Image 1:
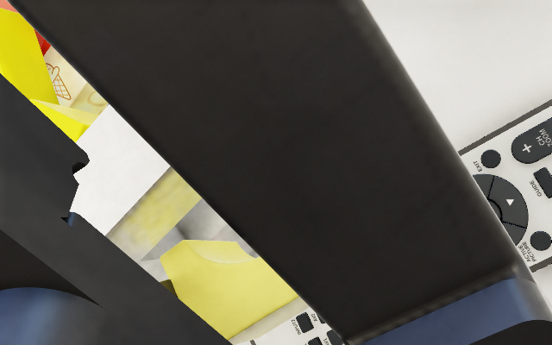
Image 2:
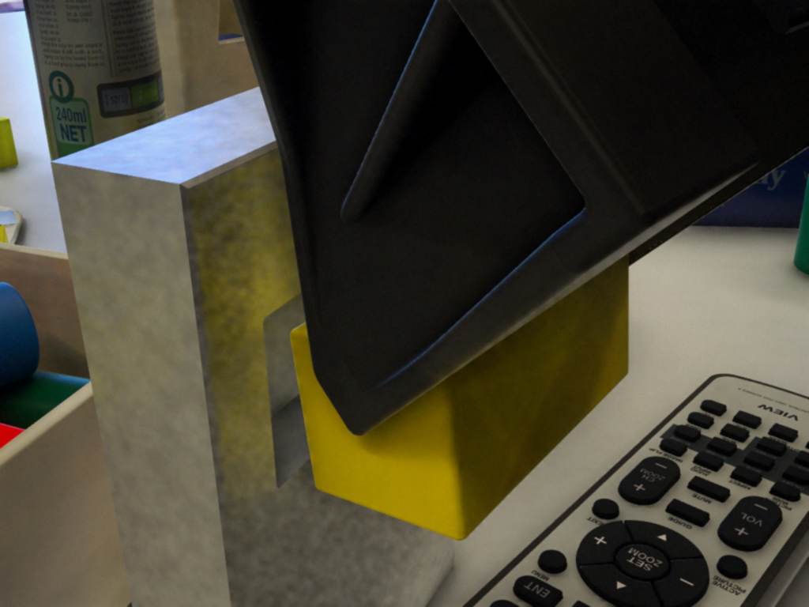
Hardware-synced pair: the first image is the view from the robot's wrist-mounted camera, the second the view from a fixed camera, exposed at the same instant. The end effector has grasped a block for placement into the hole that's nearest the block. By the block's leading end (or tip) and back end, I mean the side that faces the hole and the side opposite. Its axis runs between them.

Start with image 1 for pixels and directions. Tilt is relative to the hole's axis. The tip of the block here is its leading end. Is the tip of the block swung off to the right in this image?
Yes.
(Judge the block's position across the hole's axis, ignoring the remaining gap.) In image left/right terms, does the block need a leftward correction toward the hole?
Yes
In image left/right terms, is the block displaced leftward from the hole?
No
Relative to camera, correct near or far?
Near
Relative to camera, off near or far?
Far
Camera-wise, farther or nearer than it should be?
Farther
